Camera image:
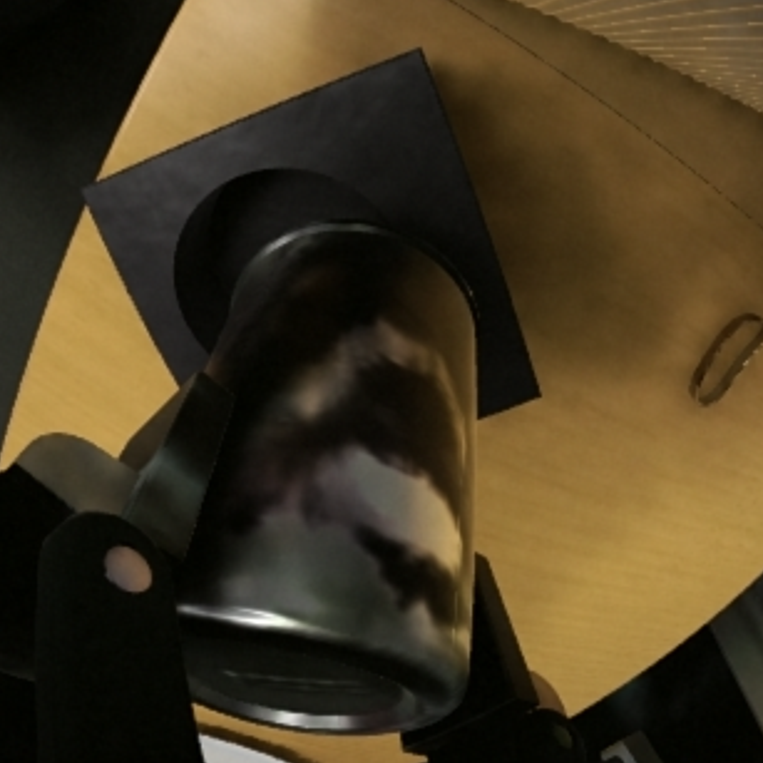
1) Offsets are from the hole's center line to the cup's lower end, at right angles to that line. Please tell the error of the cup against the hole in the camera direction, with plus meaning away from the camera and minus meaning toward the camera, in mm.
+5 mm

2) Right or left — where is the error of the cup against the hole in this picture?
Right

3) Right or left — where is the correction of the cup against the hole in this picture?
Left

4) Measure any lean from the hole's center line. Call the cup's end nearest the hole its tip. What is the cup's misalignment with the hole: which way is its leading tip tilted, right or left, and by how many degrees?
Right, 3 degrees

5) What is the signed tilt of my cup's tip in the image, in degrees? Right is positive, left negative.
3°

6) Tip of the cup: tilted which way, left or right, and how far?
3° to the right

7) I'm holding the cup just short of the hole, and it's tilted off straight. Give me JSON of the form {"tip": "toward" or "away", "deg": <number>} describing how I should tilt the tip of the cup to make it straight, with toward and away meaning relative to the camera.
{"tip": "away", "deg": 7}
